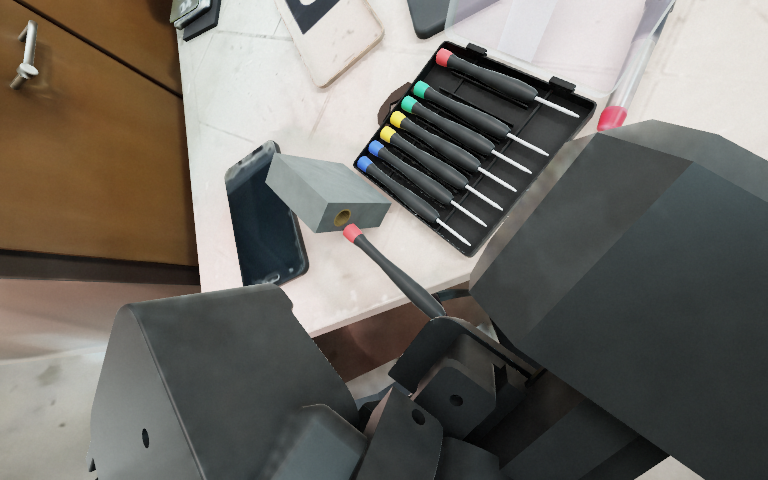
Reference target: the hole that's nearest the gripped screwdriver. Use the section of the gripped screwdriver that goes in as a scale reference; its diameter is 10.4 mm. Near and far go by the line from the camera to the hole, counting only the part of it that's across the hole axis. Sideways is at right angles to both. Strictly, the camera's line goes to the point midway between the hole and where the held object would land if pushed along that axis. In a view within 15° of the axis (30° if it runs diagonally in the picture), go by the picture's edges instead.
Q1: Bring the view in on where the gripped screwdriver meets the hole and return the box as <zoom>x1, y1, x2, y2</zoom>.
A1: <zoom>300, 170, 400, 270</zoom>
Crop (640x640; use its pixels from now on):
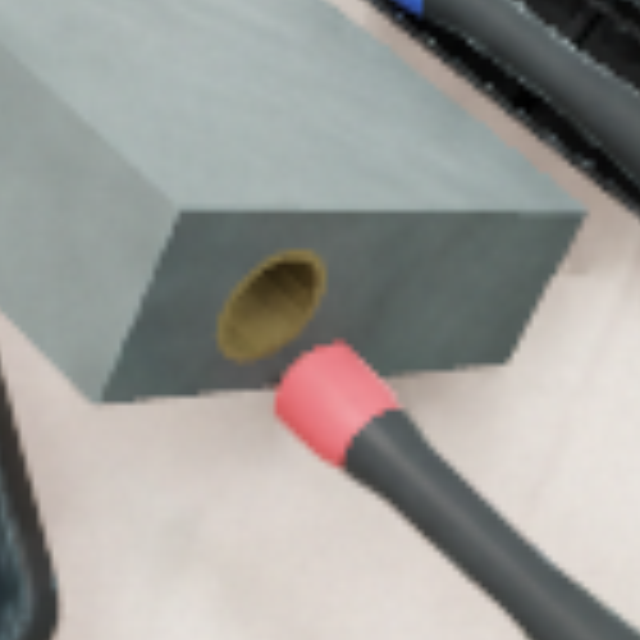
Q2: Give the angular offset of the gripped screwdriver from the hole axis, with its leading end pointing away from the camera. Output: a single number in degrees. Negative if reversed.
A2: 0
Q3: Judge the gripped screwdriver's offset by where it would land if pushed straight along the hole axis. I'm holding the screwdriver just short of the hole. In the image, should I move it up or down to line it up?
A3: up
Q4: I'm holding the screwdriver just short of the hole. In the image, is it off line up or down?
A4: down
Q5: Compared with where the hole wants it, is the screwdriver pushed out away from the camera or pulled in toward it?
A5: Pushed out
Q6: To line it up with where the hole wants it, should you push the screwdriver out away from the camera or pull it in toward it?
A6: Pull in
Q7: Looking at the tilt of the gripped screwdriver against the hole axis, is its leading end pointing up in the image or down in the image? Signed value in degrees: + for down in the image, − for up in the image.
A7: 0
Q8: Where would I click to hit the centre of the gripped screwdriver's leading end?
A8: [308, 379]
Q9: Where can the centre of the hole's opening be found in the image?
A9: [272, 306]
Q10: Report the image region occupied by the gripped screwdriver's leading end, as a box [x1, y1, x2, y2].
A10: [267, 338, 348, 421]
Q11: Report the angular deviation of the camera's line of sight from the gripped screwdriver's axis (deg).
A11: 58
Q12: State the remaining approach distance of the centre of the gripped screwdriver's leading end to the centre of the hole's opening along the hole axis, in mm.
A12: 3 mm
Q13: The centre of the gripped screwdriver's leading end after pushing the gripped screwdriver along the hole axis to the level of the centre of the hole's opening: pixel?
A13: [287, 360]
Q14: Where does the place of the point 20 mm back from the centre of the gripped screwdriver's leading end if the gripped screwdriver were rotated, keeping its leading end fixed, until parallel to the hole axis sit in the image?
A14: [434, 499]
